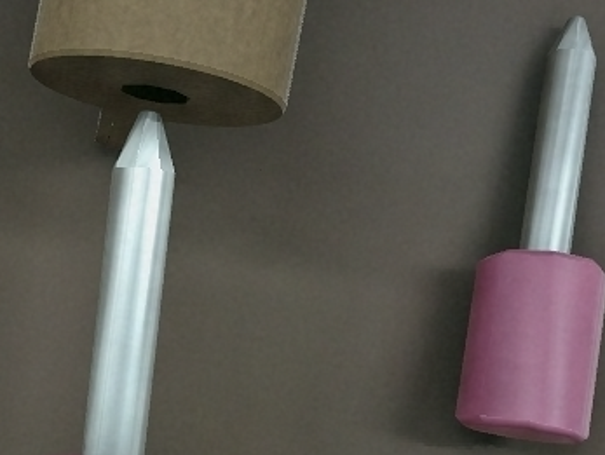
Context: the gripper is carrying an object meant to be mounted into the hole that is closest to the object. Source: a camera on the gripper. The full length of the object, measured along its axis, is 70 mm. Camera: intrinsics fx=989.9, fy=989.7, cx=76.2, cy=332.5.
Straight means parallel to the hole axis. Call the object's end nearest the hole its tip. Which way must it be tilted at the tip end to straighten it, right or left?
right
